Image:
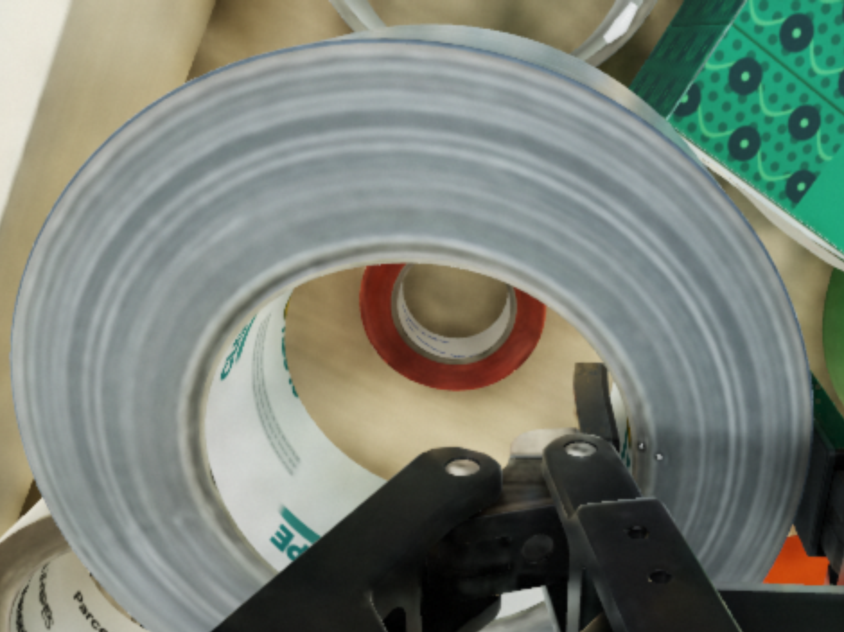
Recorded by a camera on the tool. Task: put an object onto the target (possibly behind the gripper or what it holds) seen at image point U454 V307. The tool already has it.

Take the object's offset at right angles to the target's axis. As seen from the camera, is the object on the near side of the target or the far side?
near

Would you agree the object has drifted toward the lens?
Yes

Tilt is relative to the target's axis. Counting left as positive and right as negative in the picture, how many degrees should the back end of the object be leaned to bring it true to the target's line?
-4.4°

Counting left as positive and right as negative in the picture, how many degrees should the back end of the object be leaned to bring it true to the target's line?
-4.4°

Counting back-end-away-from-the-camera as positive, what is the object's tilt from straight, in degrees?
3.0 degrees

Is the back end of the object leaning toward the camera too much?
No

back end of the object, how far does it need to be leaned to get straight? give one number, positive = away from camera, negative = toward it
-3.0°
